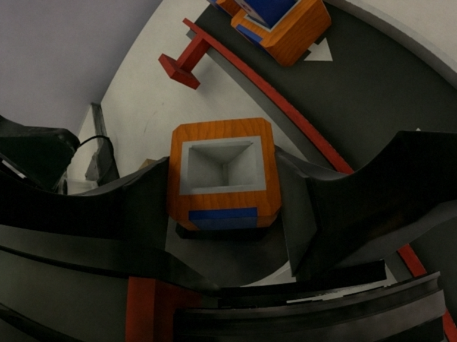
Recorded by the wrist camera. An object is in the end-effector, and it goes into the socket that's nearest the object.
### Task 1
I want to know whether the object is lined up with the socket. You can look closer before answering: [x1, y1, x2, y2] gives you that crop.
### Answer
[100, 100, 320, 320]
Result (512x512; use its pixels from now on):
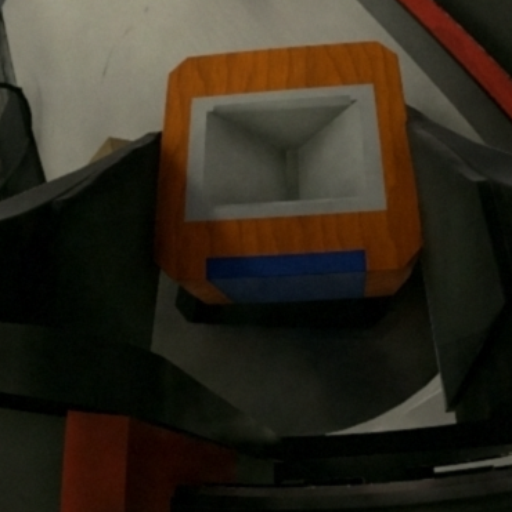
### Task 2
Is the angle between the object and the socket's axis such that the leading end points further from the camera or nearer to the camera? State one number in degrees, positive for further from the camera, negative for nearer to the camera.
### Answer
12
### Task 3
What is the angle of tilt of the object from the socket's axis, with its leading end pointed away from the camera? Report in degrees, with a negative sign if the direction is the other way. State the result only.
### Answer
12
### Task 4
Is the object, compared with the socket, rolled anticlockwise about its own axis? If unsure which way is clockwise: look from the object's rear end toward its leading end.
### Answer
yes
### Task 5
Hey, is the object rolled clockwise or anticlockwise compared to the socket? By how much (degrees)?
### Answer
anticlockwise, 5°
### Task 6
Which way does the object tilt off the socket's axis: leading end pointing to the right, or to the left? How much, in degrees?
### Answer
0°
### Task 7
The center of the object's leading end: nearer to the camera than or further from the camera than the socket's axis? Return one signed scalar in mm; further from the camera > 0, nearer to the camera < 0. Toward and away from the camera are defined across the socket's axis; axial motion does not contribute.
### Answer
3.0
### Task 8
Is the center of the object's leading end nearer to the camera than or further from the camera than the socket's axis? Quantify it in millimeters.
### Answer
further, 3.0 mm
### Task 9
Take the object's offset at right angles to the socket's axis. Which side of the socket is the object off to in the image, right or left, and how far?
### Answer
Right, 5.8 mm
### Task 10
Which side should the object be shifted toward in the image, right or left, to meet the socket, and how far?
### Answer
Left, 5.8 mm
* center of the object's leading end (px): (295, 197)
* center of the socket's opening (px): (285, 229)
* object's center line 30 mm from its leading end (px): (283, 153)
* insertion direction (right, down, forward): [0.16, 0.59, 0.79]
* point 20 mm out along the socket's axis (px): (273, 194)
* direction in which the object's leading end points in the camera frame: [0.09, 0.41, 0.91]
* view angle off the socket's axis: 31°
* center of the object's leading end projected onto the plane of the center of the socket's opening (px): (301, 215)
